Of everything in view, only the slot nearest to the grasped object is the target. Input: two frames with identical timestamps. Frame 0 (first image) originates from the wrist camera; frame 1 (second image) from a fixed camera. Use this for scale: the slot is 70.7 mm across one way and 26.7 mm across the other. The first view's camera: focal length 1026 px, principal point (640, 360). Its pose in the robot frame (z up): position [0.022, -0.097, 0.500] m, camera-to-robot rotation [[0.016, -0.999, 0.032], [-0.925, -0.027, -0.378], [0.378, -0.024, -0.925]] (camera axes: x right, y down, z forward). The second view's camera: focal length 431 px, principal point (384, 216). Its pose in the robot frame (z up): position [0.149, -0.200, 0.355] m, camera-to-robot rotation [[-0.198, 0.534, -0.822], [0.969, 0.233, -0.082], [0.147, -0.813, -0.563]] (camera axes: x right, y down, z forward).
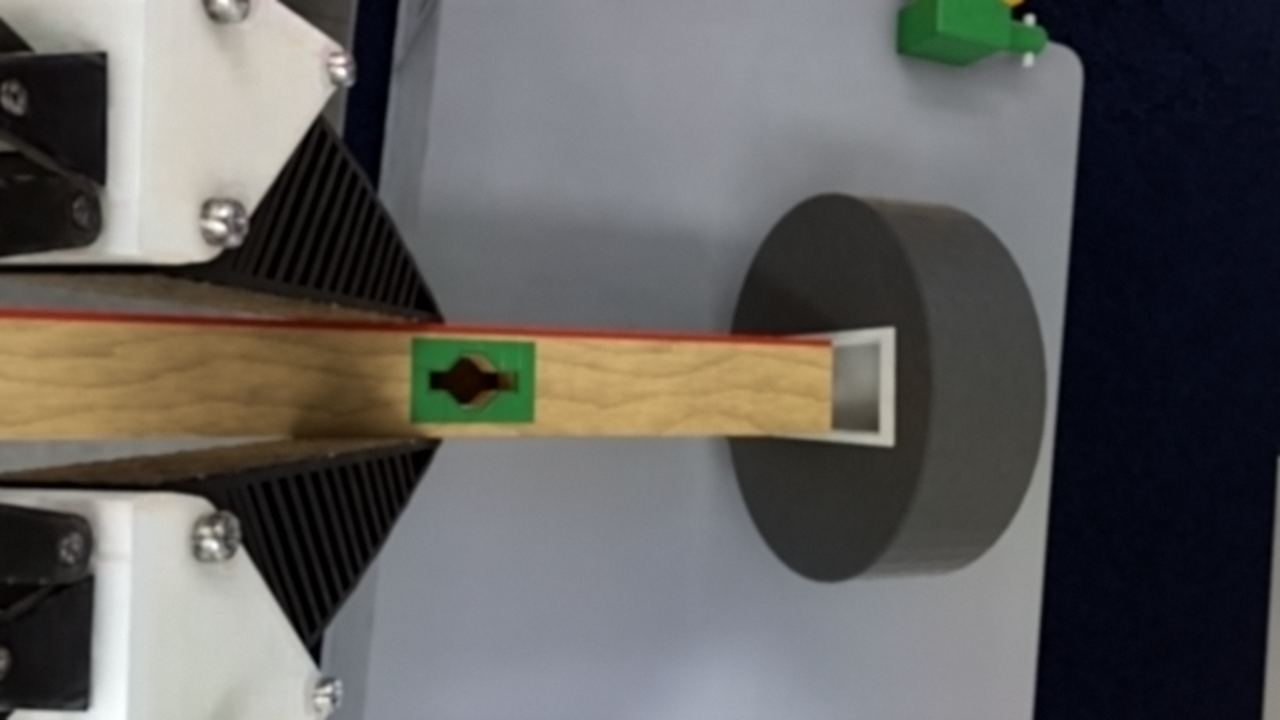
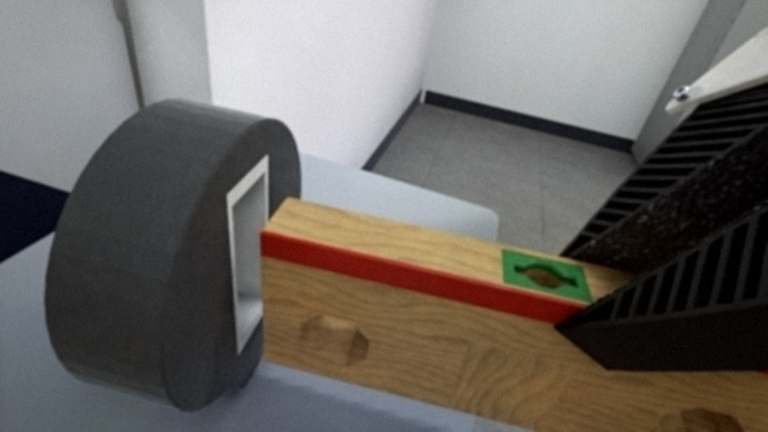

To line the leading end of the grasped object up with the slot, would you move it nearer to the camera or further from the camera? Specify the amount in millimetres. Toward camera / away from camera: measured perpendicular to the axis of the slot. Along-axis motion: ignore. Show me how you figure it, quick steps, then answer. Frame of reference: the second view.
The second view: leading end at (275, 283), slot at (252, 261)
The first view: leading end at (767, 385), slot at (810, 386)
Let g be the gap along the axis, d the offset away from the second view's camera, and s the offset downward in the second view
s ≈ 6.3 mm
In the second view it looks 11.5 mm out along the axis: 0.94 g + 0.34 d - 0.01 s = 11.5
In the first view it looks -0.1 mm across the axis (down is positive): 0.71 d - 0.71 s = -0.1
Solving: g = 10.1 mm, d = 6.2 mm
Answer: Nearer, 6.2 mm
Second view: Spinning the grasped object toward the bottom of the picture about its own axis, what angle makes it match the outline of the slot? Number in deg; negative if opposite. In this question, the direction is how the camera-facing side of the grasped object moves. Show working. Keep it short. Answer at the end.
Across its leading end, its midline runs from (261, 304) to (286, 263)
Matched to the slot, that would run from (261, 305) to (286, 263)
So it's rolled about 1° toward the top of the picture
Answer: 1
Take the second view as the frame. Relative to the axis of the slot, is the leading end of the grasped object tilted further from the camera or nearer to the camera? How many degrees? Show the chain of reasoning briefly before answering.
If it were straight, the grasped object would be seen about 74° from end-on
It's seen about 73° from end-on
Its rear end leans 74 - 73 = 1° nearer to the camera, so its leading end points further from the camera
Answer: Further, 1°
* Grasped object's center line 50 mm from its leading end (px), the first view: (615, 383)
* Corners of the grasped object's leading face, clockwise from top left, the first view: (714, 345), (832, 339), (831, 434), (713, 422)
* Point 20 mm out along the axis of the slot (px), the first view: (752, 385)
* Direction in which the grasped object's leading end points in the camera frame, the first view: [0.92, 0.02, 0.40]
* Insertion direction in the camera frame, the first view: [0.93, 0.03, 0.38]
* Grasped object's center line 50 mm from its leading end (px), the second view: (392, 311)
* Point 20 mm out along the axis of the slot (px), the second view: (298, 273)
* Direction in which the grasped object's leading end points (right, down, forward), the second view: [-0.97, -0.21, 0.09]
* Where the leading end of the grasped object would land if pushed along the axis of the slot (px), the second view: (252, 277)
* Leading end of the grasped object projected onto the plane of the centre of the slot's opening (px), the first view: (795, 386)
